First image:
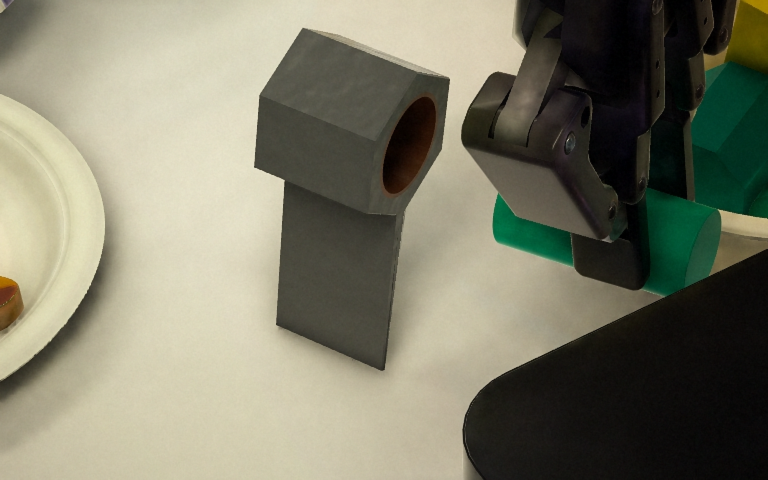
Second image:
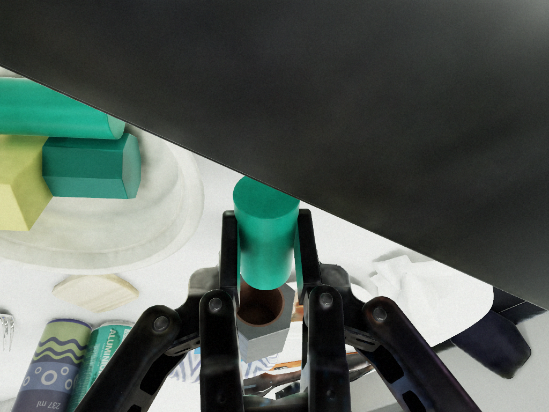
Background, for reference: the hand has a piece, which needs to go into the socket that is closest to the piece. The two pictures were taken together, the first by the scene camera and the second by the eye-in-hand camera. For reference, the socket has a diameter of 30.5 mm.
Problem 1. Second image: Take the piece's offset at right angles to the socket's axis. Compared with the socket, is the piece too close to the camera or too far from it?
Too far

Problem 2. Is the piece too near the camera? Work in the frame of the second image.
No

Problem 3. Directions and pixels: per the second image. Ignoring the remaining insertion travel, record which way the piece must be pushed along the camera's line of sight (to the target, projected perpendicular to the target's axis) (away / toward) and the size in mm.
Toward, 2.3 mm

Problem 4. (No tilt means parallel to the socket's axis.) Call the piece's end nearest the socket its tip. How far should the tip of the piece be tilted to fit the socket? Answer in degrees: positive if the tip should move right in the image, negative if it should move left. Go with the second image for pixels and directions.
-4°

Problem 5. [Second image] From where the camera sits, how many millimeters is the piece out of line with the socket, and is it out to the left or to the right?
1.6 mm, to the right

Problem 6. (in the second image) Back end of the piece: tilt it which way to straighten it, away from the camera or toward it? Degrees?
Away from the camera, 2°
